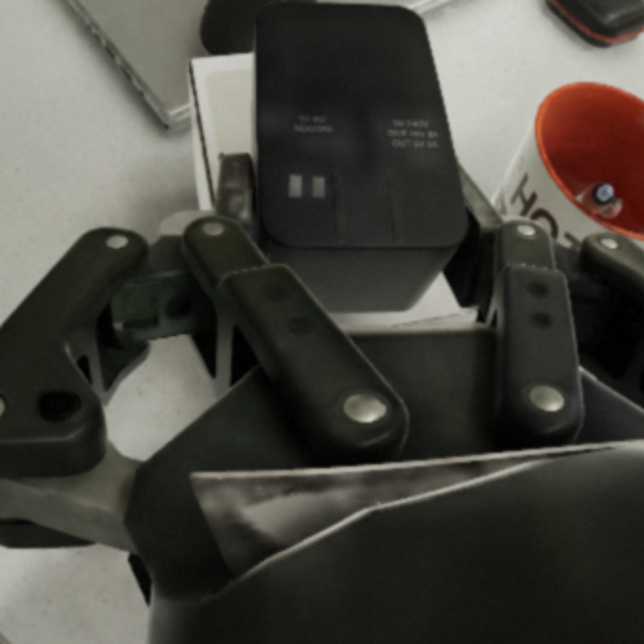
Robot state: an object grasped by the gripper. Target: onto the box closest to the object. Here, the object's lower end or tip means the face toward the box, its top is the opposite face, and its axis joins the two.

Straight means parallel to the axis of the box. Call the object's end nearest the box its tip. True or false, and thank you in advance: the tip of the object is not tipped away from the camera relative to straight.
False
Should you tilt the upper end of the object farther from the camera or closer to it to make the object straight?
farther
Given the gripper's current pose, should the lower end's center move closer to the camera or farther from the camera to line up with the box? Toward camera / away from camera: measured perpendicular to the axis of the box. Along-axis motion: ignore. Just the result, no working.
Farther
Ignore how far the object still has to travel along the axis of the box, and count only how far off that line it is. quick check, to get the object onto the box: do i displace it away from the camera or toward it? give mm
away from the camera, 33.8 mm
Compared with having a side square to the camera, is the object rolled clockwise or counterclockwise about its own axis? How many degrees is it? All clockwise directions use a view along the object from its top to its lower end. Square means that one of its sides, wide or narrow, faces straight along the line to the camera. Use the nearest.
17 degrees counterclockwise
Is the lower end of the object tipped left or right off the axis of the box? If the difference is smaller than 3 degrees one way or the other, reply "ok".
ok
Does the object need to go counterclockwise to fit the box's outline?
Yes
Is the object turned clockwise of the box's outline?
Yes.
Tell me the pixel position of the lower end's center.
(332, 192)
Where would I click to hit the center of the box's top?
(322, 168)
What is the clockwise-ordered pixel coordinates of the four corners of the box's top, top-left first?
(185, 58), (377, 40), (489, 309), (233, 354)
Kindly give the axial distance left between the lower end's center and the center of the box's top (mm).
32.0
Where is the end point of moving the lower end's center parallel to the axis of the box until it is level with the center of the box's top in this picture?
(319, 248)
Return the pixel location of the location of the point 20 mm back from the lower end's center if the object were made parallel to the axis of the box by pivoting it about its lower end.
(342, 148)
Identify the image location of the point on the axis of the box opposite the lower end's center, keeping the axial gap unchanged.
(333, 107)
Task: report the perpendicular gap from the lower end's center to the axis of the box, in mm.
34.1
